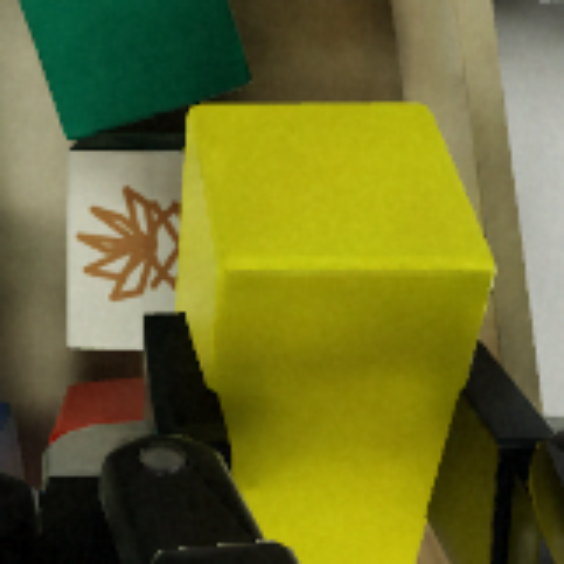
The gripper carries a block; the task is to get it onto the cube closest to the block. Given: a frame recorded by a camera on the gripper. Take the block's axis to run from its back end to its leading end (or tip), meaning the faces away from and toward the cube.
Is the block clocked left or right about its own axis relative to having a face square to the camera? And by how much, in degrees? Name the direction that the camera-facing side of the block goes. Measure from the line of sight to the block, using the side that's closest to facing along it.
Right, 13.0°
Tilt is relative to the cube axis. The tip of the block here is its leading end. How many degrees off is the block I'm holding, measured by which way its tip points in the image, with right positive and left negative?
-5.0°
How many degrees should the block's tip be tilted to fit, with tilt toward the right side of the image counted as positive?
5.0°
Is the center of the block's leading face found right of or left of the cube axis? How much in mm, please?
Right, 16.1 mm
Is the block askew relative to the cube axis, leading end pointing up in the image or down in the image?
Up
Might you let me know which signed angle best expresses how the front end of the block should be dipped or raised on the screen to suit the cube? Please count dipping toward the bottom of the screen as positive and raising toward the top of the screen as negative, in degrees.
+32.5°
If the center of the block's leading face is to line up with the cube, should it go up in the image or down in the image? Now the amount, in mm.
Up, 0.1 mm
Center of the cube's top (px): (167, 252)
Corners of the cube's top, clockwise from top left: (65, 146), (275, 151), (270, 358), (63, 351)
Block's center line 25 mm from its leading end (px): (313, 430)
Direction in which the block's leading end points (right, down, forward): [-0.02, -0.62, 0.78]
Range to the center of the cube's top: 19.4 cm
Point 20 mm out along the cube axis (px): (163, 281)
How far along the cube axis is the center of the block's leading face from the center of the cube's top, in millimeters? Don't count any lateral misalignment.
Hard to tell from nearly end-on: probably 13 to 33 mm. A side view would help.
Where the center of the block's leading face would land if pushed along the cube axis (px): (277, 255)
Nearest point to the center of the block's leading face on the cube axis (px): (164, 278)
